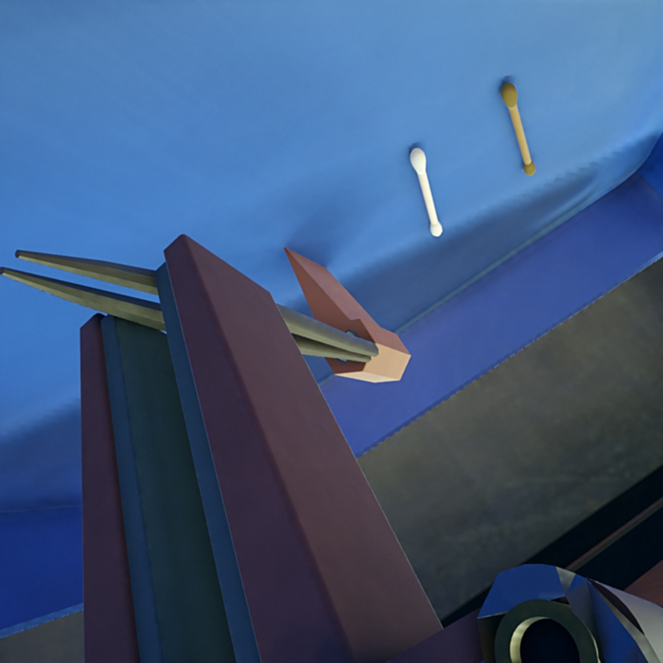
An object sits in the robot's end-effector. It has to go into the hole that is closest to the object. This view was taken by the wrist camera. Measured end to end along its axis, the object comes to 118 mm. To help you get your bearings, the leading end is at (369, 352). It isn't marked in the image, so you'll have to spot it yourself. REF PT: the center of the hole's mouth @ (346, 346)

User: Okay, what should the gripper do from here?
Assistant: Shift the object 8.2 mm away from the viewer. Then slide it straight in.
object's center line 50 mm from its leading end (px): (287, 332)
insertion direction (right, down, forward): [0.42, 0.15, 0.90]
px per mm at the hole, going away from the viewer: 3.0
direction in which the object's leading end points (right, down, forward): [0.42, 0.12, 0.90]
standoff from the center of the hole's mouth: 1.6 mm
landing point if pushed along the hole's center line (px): (371, 352)
